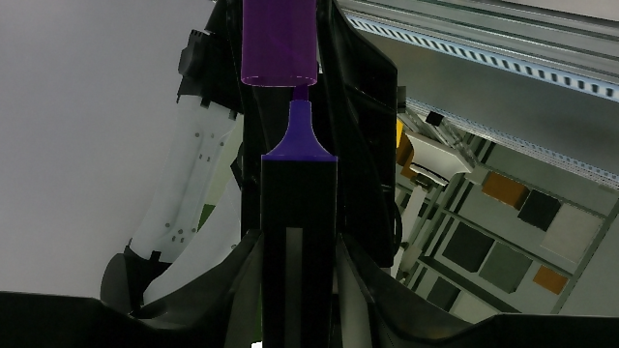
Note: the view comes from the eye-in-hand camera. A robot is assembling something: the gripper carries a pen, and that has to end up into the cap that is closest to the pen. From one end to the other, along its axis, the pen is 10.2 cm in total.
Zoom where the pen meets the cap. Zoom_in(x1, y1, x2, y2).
zoom_in(200, 30, 380, 210)
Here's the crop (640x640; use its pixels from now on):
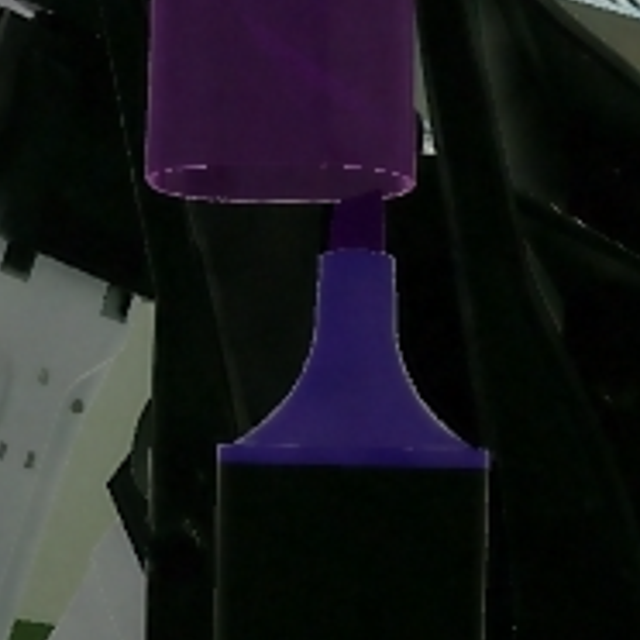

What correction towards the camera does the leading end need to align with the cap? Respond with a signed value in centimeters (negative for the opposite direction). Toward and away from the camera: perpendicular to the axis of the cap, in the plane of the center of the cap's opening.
0.02

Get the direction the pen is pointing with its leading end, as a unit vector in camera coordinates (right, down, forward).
[0.02, -1.00, -0.04]

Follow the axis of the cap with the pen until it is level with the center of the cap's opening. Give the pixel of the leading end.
(359, 186)

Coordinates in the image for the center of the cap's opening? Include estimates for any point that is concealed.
(280, 184)

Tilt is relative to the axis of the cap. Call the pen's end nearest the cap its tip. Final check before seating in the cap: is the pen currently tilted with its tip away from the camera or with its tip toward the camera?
It is tilted with its tip 3° toward the camera.

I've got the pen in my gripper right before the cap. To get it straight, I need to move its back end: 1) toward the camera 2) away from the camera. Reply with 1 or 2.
1

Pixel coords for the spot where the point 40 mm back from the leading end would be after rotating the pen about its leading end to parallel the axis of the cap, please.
(354, 587)

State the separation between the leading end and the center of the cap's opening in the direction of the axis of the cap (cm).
0.03 cm

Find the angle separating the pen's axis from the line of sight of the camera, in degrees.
80°

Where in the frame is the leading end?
(359, 189)
